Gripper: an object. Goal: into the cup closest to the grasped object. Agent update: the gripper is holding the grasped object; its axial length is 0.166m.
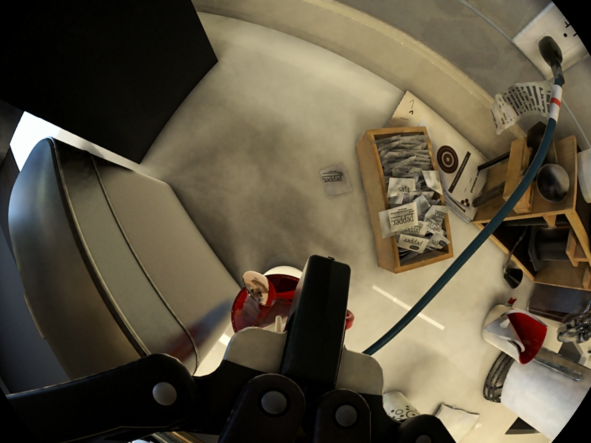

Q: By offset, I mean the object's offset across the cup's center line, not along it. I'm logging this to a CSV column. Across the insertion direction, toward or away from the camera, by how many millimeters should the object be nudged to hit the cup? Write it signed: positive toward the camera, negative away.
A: -6

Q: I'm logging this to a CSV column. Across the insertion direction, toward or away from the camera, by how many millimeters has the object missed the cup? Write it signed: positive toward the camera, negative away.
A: 6

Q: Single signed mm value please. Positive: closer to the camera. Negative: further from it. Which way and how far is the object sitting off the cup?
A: 6

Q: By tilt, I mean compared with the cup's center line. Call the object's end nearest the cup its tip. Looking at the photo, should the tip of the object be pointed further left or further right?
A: It should be pointed further right.

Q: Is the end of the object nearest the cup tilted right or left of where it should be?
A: left

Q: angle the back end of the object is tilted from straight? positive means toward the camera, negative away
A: +9°
